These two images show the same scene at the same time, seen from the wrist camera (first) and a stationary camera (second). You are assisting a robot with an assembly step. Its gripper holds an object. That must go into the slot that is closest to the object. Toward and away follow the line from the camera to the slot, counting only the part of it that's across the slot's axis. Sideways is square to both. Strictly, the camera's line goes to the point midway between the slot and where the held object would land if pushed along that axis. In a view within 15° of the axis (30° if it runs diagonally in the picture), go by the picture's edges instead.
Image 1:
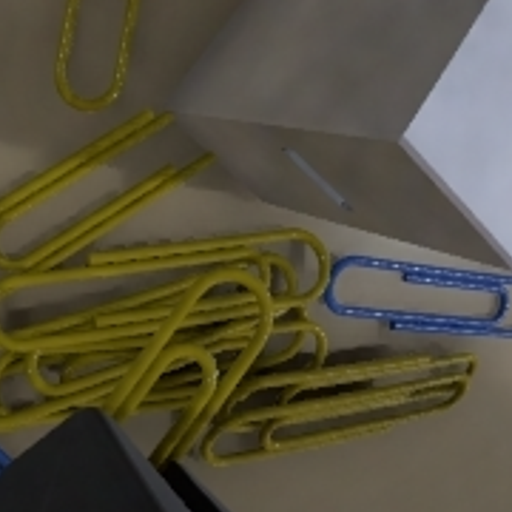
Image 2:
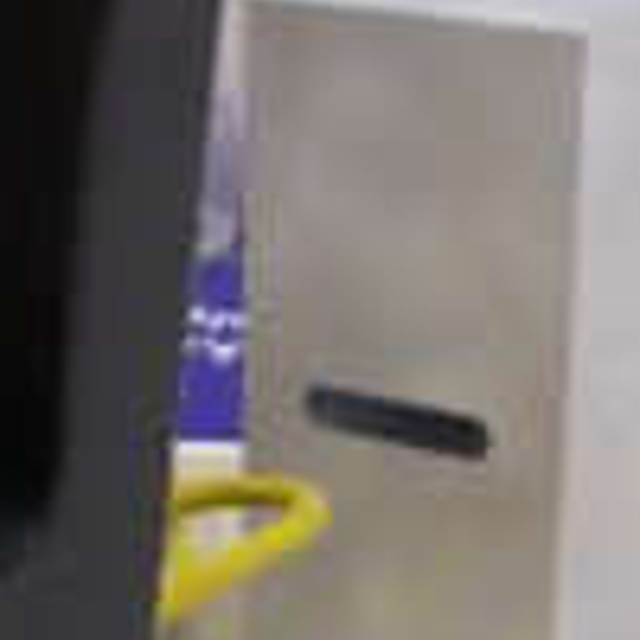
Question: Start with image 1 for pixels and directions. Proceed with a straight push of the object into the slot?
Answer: Not yet. Turn the object 7.9 deg clockwise, as seen from its back end. Then slide it straight in.
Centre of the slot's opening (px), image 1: (319, 180)
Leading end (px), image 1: (256, 276)
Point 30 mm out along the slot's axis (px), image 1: (156, 407)
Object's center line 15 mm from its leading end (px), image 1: (173, 391)
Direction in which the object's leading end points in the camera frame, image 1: [0.59, -0.77, 0.25]
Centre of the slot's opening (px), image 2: (395, 422)
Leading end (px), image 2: (277, 488)
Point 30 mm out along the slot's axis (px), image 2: (66, 604)
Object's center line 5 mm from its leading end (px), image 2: (222, 517)
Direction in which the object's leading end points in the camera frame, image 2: [0.55, -0.30, 0.78]
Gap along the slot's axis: 12.5 mm
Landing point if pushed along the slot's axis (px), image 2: (400, 420)
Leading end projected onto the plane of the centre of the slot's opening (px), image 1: (321, 182)
